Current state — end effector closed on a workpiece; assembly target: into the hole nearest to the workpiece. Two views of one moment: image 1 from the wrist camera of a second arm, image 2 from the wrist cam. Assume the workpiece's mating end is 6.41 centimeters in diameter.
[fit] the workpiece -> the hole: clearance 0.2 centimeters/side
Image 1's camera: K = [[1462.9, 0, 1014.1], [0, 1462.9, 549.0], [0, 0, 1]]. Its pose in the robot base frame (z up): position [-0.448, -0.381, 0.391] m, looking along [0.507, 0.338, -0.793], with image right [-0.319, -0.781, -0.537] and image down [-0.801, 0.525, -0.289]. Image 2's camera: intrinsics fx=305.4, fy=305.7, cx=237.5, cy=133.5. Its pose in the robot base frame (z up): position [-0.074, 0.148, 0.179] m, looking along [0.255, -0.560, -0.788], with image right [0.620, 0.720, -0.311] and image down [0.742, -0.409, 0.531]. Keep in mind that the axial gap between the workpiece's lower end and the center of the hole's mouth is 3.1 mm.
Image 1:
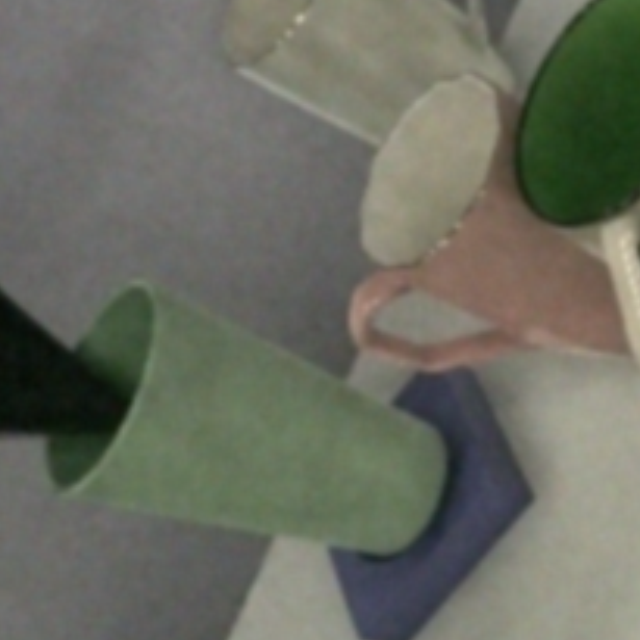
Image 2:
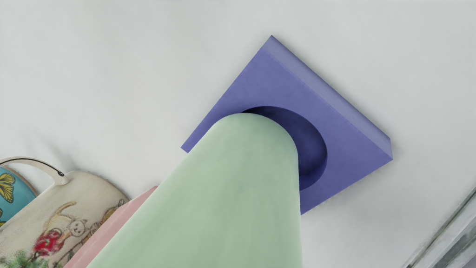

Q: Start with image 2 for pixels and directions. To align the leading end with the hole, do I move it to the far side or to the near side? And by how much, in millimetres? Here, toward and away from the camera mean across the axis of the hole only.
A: 4.5 mm to the near side
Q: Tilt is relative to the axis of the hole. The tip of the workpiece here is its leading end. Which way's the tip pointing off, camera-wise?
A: Away from the camera.
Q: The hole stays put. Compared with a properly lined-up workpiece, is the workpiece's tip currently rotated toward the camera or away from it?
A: The tip is rotated 2° away from the camera.
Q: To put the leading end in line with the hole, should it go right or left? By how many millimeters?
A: 13.1 mm right
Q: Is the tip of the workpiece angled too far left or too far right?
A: Too far left
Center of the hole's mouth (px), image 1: (396, 491)
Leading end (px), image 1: (408, 490)
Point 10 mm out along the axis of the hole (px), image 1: (377, 484)
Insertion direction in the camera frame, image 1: [0.54, 0.29, 0.79]
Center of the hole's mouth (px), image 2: (272, 153)
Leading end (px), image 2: (250, 152)
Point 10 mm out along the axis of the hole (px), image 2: (269, 162)
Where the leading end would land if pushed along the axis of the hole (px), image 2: (252, 150)
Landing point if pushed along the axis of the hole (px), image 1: (414, 492)
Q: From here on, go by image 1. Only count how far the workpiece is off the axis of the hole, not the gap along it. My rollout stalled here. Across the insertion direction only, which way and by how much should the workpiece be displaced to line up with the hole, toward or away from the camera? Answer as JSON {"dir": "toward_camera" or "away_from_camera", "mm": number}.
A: {"dir": "away_from_camera", "mm": 13.7}
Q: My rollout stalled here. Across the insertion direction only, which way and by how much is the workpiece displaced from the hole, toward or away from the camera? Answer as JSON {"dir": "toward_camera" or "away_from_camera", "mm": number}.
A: {"dir": "toward_camera", "mm": 13.7}
